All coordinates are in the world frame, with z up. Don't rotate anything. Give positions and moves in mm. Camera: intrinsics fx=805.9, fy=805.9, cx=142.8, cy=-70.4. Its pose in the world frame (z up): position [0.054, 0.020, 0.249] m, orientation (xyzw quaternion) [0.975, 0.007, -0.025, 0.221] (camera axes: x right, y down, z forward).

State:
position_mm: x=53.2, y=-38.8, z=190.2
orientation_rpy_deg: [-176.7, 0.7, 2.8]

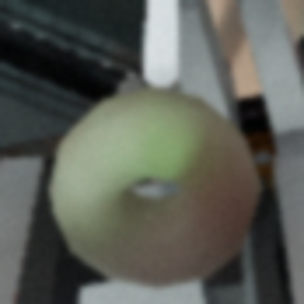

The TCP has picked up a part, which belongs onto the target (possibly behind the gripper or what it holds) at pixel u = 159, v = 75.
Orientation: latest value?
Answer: [-176.7, 0.7, 2.8]
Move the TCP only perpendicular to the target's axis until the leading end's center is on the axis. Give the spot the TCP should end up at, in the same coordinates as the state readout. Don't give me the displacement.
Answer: x=53.4, y=-30.9, z=190.2
